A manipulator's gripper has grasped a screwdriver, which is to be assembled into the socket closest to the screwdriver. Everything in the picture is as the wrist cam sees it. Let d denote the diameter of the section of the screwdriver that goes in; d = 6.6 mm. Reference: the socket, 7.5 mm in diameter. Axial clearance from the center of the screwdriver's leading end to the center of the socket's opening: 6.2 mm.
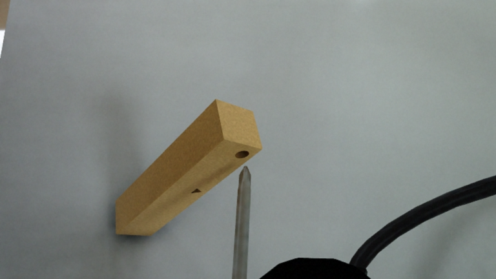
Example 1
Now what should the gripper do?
Tilt the screwdriver's tail end 15° right, pivoting on its leading end. Move the screwdriver 2 mm towards the camera. Then guide it straight in.
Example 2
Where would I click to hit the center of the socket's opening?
(242, 154)
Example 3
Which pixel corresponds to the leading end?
(245, 166)
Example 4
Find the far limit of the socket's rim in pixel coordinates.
(242, 158)
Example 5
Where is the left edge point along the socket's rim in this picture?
(235, 156)
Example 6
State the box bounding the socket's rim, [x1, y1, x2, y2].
[234, 150, 249, 158]
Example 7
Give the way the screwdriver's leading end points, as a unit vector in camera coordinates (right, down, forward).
[0.05, -0.86, 0.50]
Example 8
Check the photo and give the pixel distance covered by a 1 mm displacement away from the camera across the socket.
0.9
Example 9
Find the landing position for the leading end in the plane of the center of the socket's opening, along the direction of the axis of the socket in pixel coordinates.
(243, 156)
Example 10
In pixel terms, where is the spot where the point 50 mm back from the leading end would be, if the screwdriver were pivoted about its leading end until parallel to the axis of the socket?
(268, 264)
